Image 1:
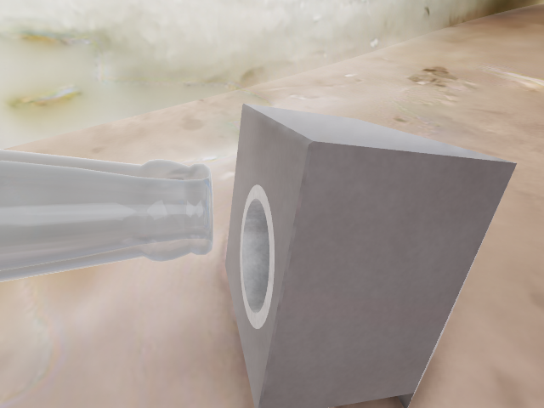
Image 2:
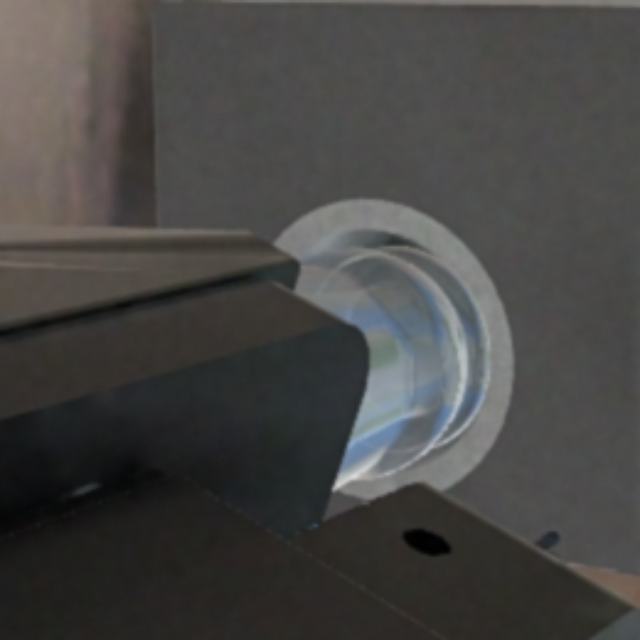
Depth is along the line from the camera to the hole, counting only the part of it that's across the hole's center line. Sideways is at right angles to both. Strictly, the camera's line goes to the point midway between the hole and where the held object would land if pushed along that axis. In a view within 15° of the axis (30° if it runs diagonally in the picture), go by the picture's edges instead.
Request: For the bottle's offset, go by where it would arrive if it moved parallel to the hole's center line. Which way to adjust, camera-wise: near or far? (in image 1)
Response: Far.
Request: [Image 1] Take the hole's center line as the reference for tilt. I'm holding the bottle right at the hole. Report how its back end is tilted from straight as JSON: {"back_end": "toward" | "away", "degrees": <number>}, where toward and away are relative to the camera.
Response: {"back_end": "away", "degrees": 3}
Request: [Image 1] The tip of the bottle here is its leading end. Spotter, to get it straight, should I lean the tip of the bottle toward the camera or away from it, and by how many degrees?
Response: Away from the camera, 3°
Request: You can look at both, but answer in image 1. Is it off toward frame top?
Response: Yes
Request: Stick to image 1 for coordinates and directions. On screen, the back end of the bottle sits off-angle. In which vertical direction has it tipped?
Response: Down
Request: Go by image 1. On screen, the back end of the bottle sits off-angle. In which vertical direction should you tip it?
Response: Up
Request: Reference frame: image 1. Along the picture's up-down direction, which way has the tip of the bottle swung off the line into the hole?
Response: Upward
